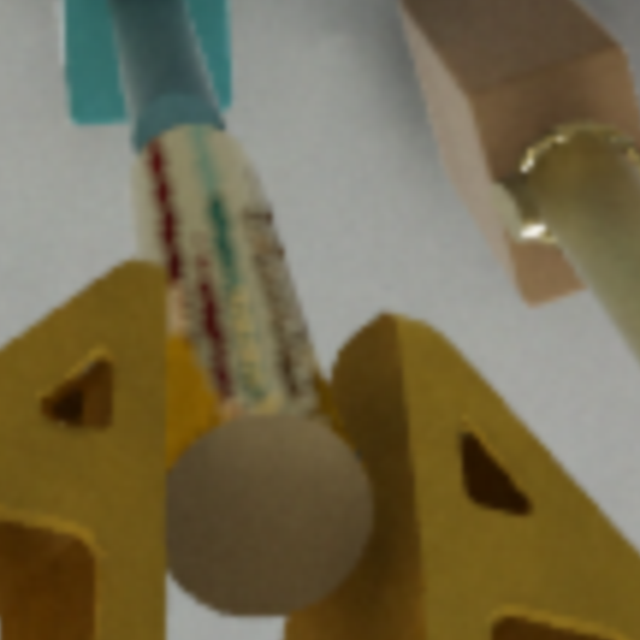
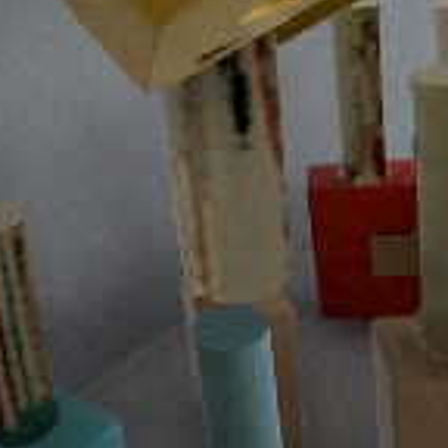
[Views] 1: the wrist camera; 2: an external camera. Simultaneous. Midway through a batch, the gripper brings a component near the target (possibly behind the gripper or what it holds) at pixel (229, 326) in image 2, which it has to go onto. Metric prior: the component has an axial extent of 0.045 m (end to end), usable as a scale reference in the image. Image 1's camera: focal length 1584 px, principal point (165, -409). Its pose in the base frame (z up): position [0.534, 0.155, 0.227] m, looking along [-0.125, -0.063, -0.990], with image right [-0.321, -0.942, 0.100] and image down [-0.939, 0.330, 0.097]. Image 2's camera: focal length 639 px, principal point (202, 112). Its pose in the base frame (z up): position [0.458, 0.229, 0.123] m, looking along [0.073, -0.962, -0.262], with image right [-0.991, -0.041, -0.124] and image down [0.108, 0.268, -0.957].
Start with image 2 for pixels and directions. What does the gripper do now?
Move the component 1.8 mm left. Then push it straight on.
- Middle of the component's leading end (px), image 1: (192, 187)
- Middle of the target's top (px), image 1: (179, 137)
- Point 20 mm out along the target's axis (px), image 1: (204, 239)
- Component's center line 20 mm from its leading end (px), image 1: (218, 307)
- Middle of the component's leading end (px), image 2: (238, 273)
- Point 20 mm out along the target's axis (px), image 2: (209, 170)
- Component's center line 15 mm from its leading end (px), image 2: (225, 152)
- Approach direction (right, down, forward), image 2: [0.12, 0.96, 0.26]
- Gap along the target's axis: 7.0 mm
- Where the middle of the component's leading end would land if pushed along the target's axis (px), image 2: (244, 325)
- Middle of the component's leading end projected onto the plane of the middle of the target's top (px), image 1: (184, 154)
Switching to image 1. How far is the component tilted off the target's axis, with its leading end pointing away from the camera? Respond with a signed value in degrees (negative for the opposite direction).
-1
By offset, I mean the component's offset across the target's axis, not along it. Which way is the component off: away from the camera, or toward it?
away
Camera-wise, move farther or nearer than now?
Nearer
